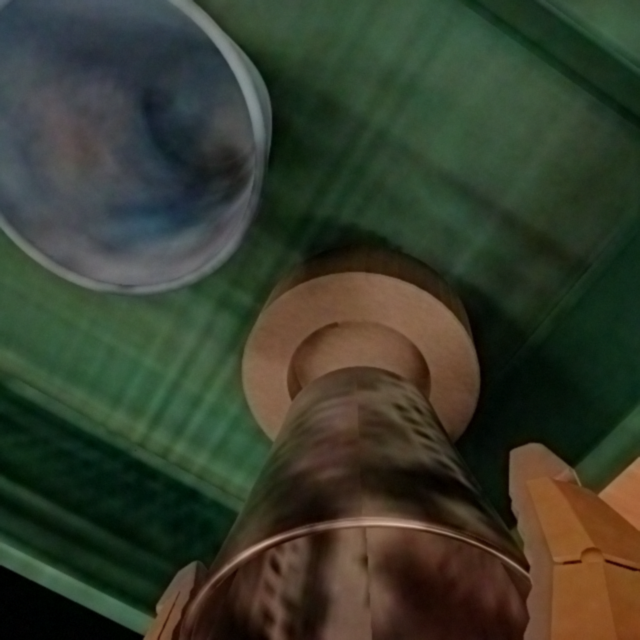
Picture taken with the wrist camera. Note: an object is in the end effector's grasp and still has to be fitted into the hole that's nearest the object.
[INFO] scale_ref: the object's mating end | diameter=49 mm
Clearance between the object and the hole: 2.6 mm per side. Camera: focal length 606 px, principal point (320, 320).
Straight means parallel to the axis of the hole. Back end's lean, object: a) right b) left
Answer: a
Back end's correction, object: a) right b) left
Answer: b
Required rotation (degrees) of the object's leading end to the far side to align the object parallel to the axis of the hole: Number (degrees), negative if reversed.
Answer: -1
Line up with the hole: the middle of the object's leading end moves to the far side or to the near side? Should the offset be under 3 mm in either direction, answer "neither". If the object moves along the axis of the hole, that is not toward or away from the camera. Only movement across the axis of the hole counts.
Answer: far side
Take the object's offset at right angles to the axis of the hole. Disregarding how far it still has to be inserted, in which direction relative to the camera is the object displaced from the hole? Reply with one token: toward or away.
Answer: toward
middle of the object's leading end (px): (360, 428)
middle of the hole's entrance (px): (357, 384)
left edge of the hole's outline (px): (286, 375)
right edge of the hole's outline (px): (430, 394)
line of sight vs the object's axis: 34°
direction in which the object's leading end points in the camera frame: [0.03, -0.41, 0.91]
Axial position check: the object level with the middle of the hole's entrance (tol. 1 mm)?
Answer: no
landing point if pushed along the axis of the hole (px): (368, 355)
